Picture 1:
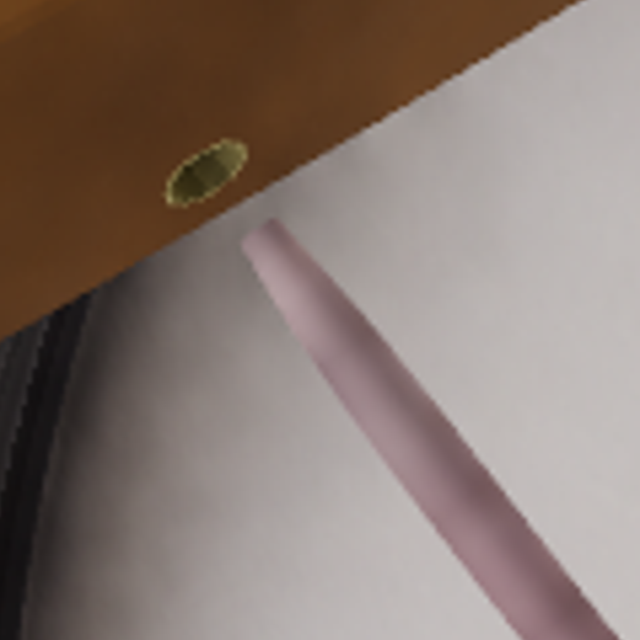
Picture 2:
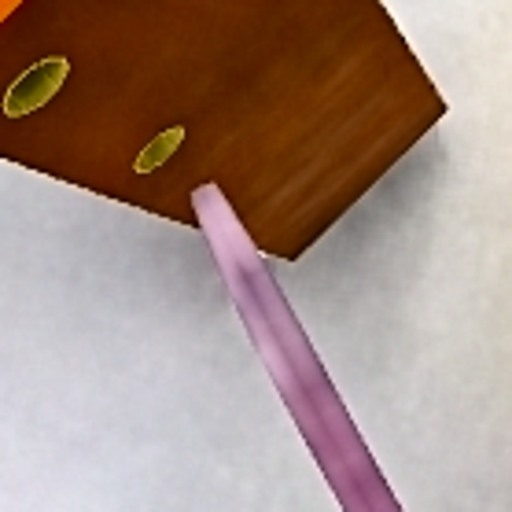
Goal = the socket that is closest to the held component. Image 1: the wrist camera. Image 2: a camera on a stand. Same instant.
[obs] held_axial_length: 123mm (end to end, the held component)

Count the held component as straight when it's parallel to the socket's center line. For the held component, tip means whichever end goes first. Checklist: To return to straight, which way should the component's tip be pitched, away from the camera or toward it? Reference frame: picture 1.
The tip should be pitched 16.2° away from the camera.

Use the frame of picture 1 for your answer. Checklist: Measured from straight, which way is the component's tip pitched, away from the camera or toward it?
The tip is pitched 16.2° toward the camera.

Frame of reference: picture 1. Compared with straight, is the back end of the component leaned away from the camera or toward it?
Away from the camera
